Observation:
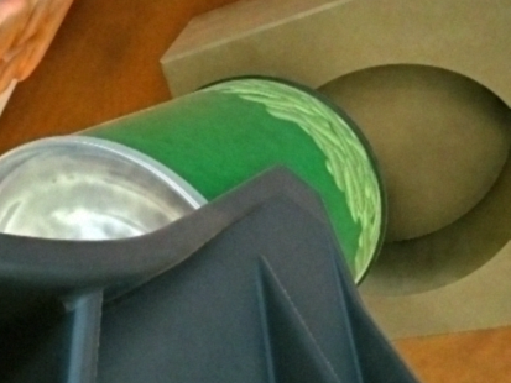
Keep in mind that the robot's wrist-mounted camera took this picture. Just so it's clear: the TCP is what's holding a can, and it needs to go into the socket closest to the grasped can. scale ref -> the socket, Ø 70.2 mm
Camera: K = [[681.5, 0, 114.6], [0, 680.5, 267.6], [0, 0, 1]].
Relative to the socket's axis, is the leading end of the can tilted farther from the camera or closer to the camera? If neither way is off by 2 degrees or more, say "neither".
Farther
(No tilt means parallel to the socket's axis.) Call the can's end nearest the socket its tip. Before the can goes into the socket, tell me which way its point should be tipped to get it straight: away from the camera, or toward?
Toward
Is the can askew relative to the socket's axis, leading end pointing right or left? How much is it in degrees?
15 degrees right
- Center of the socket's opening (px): (386, 191)
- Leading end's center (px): (254, 204)
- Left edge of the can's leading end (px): (144, 187)
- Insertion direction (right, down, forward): [0.28, -0.54, 0.79]
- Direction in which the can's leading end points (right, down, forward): [0.54, -0.35, 0.77]
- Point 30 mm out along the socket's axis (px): (389, 248)
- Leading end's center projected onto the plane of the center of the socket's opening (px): (260, 181)
